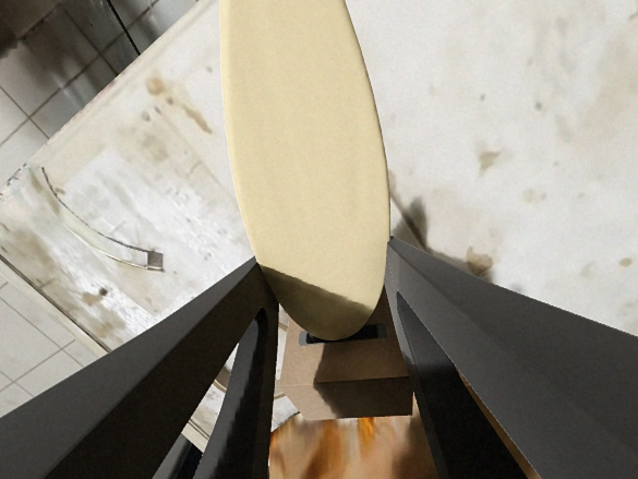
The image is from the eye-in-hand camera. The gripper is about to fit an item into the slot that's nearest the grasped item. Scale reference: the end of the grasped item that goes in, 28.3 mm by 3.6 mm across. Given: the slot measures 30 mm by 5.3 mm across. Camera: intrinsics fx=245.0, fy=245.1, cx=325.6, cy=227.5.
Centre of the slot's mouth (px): (341, 334)
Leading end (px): (339, 335)
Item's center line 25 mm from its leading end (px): (333, 301)
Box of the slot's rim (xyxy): [305, 324, 379, 344]
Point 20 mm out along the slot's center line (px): (332, 306)
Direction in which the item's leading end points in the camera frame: [0.11, 0.72, 0.68]
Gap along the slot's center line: 6.0 mm
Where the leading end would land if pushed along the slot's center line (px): (342, 343)

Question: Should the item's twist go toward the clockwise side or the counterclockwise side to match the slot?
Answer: clockwise

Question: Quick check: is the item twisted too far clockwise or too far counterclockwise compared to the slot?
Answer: counterclockwise

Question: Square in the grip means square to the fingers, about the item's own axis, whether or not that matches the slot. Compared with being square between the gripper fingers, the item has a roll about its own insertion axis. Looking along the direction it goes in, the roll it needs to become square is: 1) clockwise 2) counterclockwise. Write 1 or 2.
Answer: 1

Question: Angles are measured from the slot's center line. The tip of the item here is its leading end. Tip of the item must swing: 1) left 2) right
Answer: 2

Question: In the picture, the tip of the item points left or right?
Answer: left

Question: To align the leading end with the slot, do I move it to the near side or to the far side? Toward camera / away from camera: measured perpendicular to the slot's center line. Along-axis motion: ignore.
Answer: Far side

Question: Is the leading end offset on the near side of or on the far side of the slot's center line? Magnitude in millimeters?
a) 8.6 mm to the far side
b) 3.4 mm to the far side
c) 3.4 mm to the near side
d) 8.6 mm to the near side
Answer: c

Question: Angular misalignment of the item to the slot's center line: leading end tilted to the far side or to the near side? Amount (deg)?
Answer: 7° to the far side

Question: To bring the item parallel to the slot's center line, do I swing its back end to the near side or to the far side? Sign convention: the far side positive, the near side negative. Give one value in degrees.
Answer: 7
